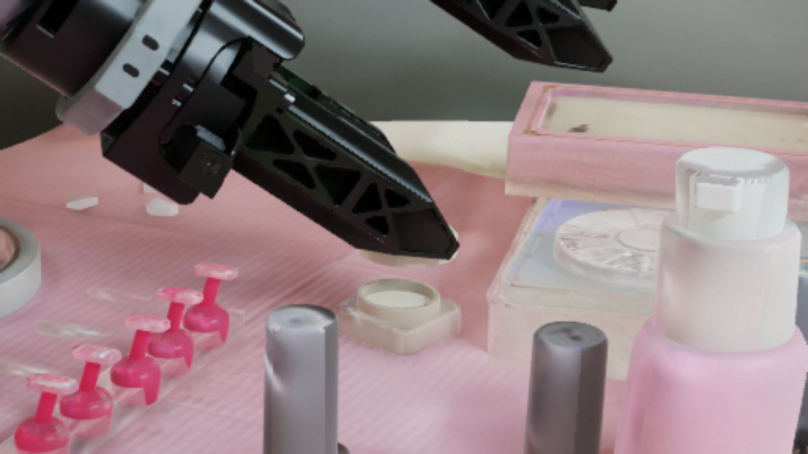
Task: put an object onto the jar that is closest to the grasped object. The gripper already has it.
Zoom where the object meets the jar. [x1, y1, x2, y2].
[330, 200, 490, 360]
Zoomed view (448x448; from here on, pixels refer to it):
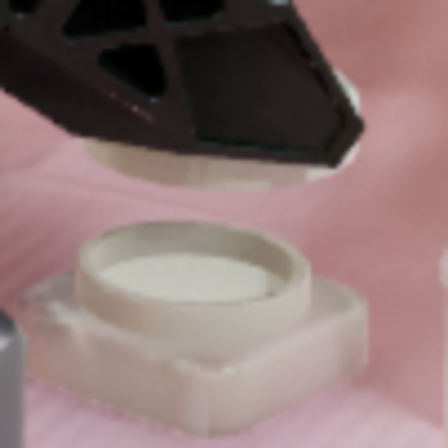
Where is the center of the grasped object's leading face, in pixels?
(218, 144)
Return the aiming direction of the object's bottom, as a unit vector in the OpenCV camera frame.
[-0.01, 0.95, 0.31]
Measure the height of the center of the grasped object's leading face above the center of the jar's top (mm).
10.4
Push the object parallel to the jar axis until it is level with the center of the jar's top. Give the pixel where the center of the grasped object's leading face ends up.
(215, 233)
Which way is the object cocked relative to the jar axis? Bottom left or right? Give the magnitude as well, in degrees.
1.2 degrees right
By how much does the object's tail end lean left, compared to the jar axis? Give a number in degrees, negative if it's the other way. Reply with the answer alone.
1.2
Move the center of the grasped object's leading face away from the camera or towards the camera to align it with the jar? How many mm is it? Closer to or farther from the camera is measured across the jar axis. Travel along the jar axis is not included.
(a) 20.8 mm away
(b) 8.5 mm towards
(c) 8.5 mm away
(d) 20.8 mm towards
b
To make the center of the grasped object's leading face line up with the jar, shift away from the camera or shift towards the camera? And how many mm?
8.5 mm towards
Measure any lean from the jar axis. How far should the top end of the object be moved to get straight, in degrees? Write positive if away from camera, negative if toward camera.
-2.1°
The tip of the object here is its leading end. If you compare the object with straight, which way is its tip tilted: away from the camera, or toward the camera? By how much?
Toward the camera, 2.1 degrees
